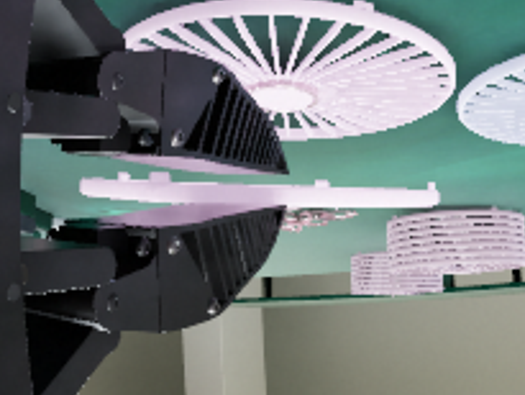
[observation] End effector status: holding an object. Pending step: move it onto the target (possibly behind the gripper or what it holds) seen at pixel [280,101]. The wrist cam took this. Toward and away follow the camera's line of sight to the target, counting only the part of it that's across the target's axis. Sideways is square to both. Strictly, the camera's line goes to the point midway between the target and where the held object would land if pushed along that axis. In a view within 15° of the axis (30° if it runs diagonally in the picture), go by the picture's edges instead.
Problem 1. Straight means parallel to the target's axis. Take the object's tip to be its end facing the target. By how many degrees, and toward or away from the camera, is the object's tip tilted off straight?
11.8 degrees, toward the camera.
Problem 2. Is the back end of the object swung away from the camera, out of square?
Yes
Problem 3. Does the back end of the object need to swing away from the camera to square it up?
No
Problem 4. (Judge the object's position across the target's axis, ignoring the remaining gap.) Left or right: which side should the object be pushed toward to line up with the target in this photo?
right
